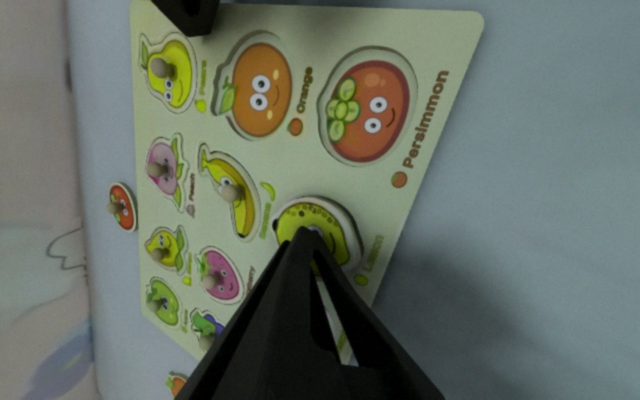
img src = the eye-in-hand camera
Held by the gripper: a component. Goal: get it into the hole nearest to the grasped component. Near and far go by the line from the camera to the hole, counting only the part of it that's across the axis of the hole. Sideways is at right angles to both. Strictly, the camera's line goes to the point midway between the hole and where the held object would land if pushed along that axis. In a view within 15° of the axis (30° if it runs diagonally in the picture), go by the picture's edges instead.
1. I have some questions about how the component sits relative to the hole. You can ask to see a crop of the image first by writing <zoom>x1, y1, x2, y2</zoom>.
<zoom>230, 140, 410, 320</zoom>
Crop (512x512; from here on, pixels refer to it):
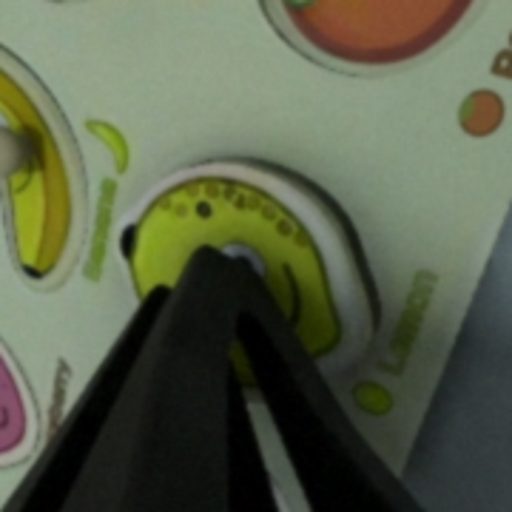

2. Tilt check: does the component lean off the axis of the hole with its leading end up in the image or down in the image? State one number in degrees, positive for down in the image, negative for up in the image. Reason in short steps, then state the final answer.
Leading end at [237, 279]
10 mm back along its center line: [213, 295]
If it were straight, that would be at [215, 298]
The difference has a component of 3.2 px up in the image
At about 5.28 px/mm, that's 3.2 / 5.28 = 0.6 mm
Its rear end leans asin(0.6 / 10) = 3° that way, so its leading end points down in the image
So: 3

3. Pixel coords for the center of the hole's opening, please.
[246, 271]

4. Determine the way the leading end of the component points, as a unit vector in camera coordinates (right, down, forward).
[0.42, -0.14, 0.90]

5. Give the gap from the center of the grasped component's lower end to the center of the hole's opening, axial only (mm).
4.4 mm

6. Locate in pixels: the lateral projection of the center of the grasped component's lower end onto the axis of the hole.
[238, 279]

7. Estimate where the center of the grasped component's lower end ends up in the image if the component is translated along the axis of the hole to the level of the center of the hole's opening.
[246, 271]
